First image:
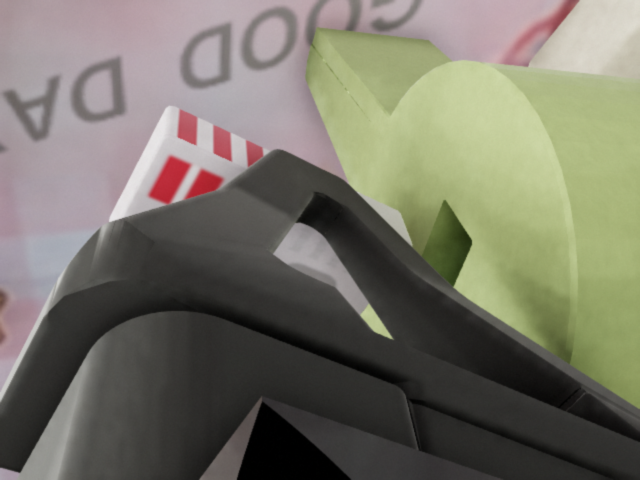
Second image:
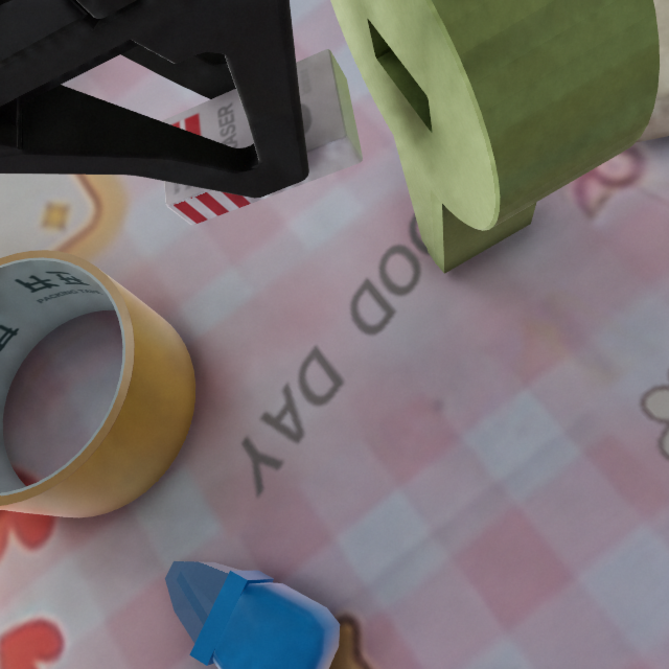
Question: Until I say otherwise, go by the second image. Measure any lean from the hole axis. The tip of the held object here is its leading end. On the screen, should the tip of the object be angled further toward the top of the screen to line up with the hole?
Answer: Yes

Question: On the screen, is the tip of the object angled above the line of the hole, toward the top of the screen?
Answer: No

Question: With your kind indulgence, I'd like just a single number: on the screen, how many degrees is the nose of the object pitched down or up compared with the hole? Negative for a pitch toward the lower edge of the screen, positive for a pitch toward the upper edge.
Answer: -8°

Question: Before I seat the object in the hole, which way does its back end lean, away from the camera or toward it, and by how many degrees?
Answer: Away from the camera, by 20 degrees.

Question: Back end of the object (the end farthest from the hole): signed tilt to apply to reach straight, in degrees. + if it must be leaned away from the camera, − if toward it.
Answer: -20°

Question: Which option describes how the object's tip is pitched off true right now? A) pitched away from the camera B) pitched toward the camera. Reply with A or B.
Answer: B
